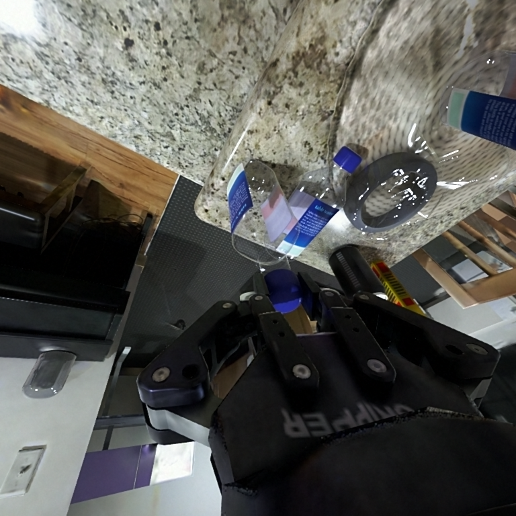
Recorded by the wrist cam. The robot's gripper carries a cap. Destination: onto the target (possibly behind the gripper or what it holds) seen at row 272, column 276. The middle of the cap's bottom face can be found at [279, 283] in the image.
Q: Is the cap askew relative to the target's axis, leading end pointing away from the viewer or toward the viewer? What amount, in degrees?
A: 13 degrees away
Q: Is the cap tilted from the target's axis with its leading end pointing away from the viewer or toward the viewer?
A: Away
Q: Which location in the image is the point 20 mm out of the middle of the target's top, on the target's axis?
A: [281, 291]
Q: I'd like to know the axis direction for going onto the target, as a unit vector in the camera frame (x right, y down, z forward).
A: [-0.16, -0.72, 0.68]
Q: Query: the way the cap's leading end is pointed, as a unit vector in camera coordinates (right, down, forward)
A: [-0.10, -0.55, 0.83]
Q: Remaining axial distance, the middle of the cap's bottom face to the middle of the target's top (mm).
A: 12.3 mm
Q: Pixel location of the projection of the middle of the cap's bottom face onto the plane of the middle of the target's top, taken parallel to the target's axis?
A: [276, 272]
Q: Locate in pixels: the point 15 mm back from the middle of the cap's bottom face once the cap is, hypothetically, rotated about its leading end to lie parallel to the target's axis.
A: [283, 299]
